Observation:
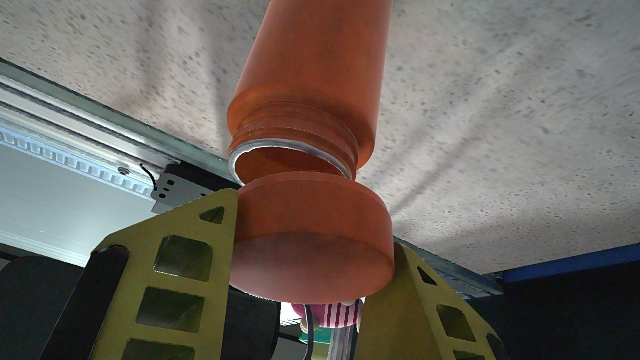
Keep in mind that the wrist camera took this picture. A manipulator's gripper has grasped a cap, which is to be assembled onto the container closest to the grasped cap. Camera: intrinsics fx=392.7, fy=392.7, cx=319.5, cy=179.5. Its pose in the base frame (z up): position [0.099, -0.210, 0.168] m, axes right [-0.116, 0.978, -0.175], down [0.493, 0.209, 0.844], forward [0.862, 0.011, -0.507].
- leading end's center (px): x=307, y=219
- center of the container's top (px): x=289, y=180
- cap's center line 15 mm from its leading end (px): x=305, y=264
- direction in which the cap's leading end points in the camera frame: [0.03, -0.80, 0.60]
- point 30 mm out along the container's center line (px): x=266, y=268
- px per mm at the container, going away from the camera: 1.5
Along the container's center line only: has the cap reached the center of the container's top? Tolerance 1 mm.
no
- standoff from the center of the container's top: 12.2 mm
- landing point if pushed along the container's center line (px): x=314, y=186
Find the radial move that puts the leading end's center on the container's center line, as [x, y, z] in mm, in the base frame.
[-0.4, -8.7, 0.0]
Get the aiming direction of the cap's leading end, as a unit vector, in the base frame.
[0.11, -0.14, -0.98]
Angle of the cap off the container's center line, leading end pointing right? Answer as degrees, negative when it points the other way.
-7.6
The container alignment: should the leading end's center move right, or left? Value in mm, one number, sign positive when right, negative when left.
-8.7
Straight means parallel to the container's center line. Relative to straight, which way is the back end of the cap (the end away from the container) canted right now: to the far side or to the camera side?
Camera side
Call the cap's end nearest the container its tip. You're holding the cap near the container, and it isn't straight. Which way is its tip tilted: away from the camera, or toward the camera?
away
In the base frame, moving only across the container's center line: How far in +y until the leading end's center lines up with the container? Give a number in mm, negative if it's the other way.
-8.7
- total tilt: 10.3°
